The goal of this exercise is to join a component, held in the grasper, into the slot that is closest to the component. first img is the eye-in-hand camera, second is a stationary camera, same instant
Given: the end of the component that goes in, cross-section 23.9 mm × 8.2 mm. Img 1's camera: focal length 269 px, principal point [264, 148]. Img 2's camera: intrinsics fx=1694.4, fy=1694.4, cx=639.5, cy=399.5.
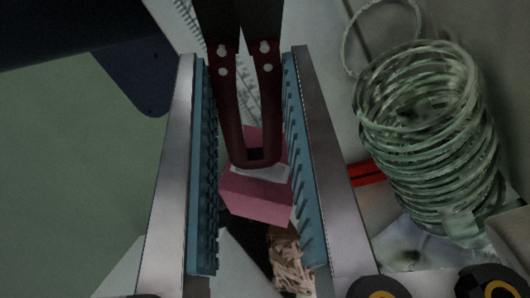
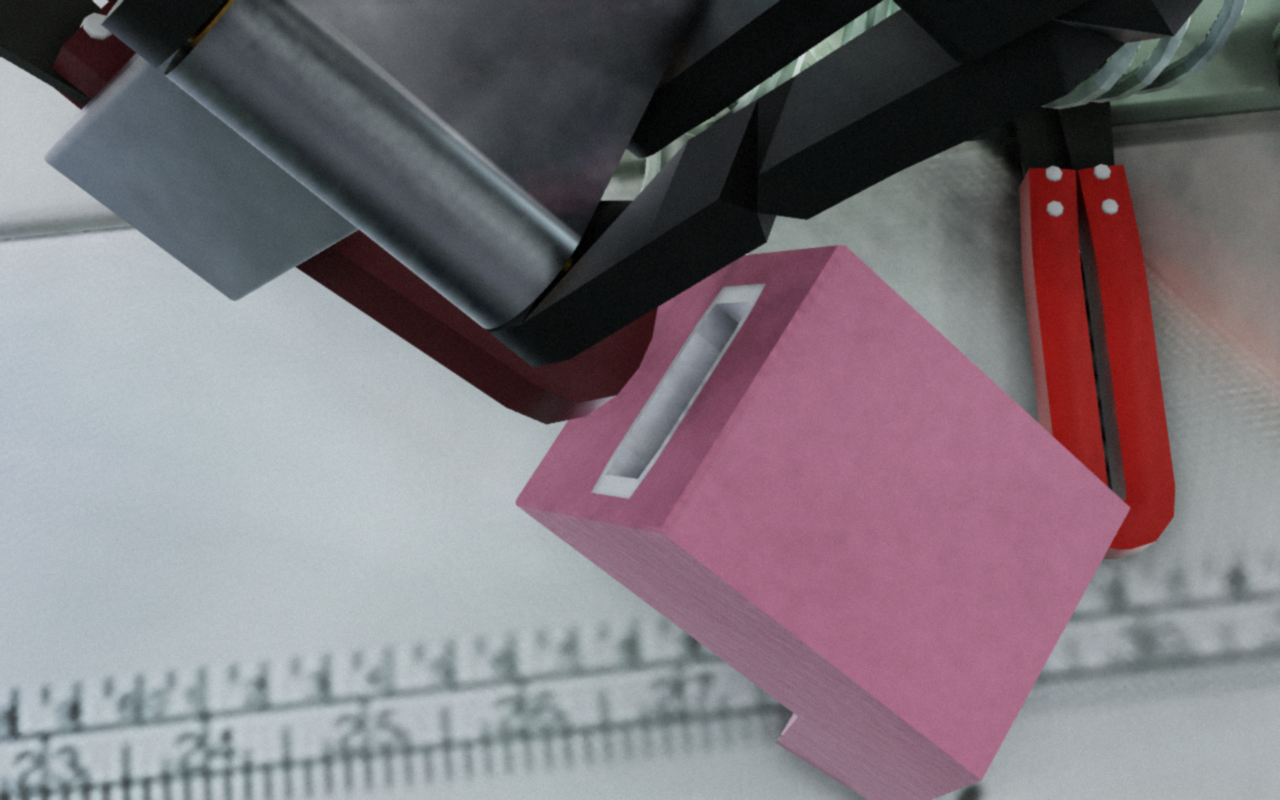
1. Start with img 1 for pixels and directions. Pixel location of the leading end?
[256, 162]
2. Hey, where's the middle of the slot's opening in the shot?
[260, 168]
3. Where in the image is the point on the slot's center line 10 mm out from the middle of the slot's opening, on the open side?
[259, 160]
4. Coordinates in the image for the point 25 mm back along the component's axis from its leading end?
[252, 131]
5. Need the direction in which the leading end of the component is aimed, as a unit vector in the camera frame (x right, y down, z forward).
[0.03, 0.57, 0.82]
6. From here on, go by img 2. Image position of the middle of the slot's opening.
[678, 388]
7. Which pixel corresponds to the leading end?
[629, 363]
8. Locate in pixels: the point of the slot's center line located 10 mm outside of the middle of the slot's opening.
[616, 337]
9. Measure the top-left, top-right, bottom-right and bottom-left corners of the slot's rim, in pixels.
[713, 303], [753, 301], [640, 479], [603, 474]
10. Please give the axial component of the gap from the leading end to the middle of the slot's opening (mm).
7
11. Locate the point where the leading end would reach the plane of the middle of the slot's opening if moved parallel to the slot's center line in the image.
[672, 399]
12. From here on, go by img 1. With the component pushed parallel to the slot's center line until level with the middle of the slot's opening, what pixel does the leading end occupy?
[257, 168]
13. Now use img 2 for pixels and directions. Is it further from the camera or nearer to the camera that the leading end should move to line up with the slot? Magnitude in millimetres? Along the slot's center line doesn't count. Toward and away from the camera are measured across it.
1 mm further
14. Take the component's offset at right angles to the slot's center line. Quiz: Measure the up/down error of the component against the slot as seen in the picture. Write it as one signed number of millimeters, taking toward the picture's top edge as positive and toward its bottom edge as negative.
-1 mm
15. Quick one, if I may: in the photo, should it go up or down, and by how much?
Up, 1 mm
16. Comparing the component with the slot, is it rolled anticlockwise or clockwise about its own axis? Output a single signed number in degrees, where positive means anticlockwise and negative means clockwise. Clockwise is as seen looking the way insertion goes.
20
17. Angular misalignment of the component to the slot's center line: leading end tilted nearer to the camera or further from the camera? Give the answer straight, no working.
Nearer
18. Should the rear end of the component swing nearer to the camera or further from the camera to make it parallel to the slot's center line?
Nearer
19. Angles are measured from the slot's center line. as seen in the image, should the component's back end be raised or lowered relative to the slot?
it should be raised.
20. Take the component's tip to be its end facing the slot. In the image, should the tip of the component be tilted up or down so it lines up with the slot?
down
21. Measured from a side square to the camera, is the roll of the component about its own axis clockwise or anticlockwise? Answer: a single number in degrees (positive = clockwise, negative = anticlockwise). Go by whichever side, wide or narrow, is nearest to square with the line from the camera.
-35
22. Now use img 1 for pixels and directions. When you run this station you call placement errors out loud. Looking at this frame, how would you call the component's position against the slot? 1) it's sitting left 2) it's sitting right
1
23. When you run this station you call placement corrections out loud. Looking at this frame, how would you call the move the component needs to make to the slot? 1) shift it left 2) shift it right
2
